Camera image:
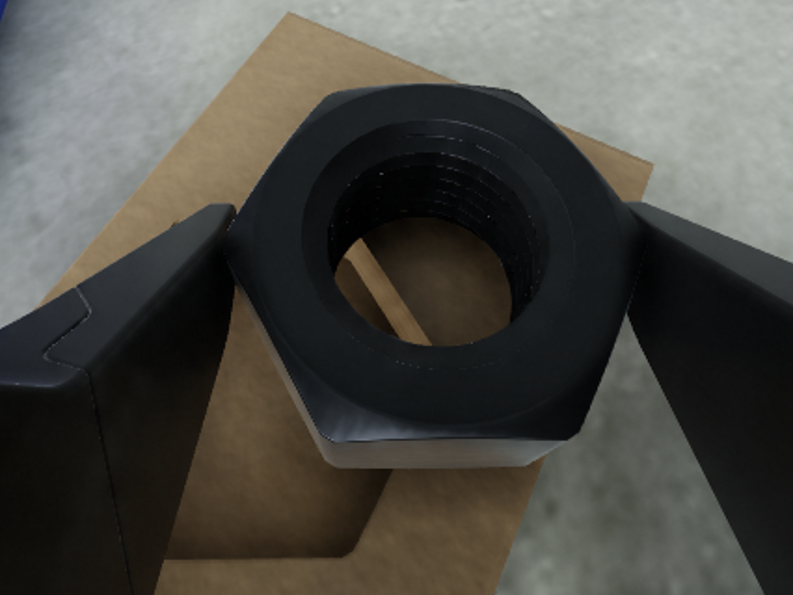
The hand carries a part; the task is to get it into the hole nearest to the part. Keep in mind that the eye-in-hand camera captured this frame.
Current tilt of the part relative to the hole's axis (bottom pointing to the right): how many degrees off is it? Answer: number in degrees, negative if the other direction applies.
0

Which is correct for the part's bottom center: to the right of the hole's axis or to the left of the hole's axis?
right

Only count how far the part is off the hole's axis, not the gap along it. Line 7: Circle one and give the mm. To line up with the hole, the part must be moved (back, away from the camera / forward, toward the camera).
Forward, toward the camera, 9.2 mm

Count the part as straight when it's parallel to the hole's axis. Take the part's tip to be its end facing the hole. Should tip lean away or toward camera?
toward
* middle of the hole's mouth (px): (252, 364)
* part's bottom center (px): (418, 302)
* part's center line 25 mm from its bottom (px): (433, 244)
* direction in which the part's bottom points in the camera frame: [0.00, 0.53, 0.85]
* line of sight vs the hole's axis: 18 degrees
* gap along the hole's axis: 1.7 mm
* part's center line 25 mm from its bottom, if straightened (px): (433, 239)
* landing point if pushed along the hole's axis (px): (417, 305)
